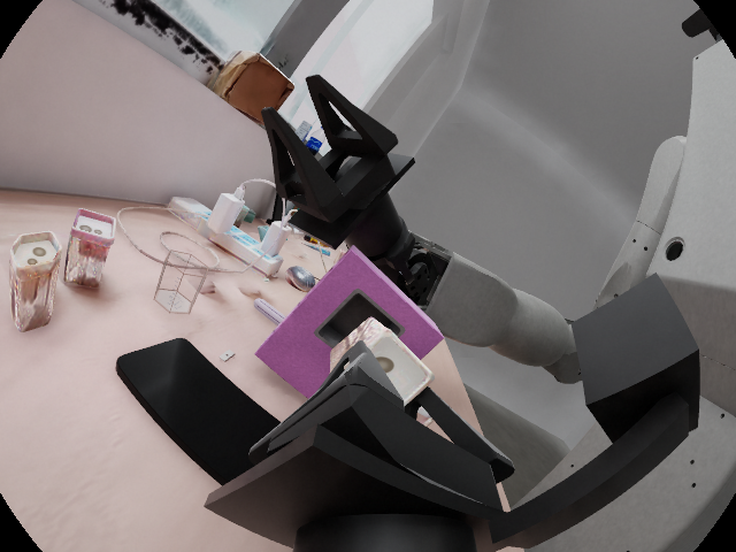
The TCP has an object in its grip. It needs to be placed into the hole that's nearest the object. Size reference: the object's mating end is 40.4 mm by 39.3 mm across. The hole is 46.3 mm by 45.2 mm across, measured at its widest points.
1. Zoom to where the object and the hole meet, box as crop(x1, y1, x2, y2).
crop(280, 240, 480, 440)
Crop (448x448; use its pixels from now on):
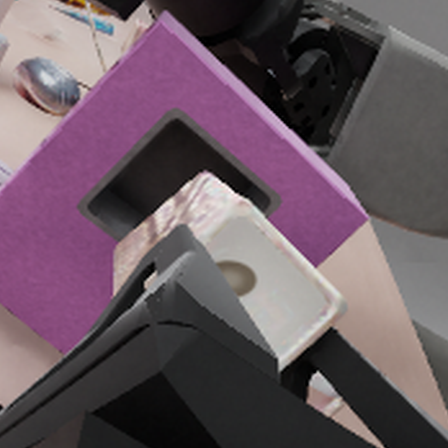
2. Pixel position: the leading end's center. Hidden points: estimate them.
[199, 249]
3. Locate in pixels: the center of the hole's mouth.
[179, 205]
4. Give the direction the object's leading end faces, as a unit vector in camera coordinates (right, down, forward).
[-0.18, -0.08, 0.98]
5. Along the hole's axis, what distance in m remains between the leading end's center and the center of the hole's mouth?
0.0263 m
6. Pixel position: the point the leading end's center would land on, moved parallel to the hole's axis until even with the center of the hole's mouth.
[197, 216]
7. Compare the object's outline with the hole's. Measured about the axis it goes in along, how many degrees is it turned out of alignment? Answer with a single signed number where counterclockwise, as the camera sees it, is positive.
-6 degrees
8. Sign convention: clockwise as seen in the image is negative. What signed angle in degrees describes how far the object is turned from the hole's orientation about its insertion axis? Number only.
-6
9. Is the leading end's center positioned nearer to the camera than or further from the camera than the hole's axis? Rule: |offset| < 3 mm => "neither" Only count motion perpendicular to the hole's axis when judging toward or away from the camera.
Further
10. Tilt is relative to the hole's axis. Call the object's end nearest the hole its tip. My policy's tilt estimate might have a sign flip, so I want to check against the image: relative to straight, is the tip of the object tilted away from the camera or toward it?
The tip is tilted away from the camera.
